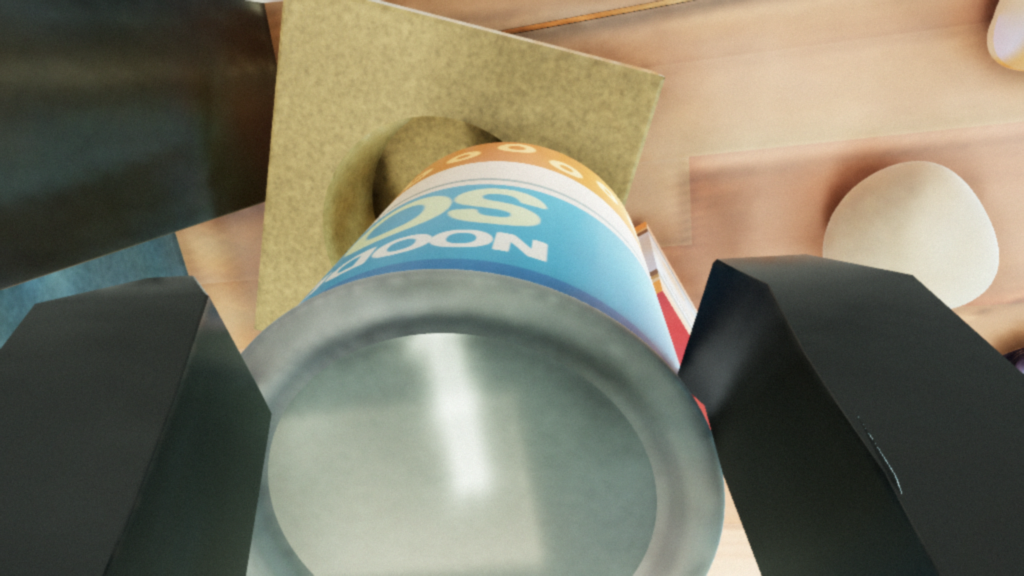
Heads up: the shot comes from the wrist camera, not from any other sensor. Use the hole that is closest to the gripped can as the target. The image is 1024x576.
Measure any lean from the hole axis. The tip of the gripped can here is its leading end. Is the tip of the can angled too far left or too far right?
Too far left

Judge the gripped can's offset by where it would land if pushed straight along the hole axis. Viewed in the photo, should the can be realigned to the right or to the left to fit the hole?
Left

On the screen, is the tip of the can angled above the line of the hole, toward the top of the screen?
Yes

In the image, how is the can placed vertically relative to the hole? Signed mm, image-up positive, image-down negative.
-2.3 mm
